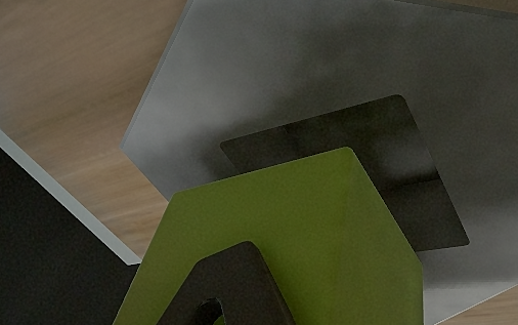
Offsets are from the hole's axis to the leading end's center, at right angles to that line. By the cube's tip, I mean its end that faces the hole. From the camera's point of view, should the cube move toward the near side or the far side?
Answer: Toward the near side.
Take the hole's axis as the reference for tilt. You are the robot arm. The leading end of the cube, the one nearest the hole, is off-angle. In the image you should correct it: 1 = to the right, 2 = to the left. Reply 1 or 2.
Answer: 1
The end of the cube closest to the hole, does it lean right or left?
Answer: It leans left.
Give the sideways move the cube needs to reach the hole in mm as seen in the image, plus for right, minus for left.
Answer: +9.1 mm
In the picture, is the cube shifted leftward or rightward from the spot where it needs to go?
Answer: It's shifted leftward.
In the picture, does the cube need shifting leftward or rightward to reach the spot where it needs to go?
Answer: It needs shifting rightward.
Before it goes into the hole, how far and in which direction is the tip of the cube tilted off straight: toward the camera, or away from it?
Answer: 2° toward the camera
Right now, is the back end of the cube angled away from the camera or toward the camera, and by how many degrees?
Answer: Away from the camera, 2 degrees
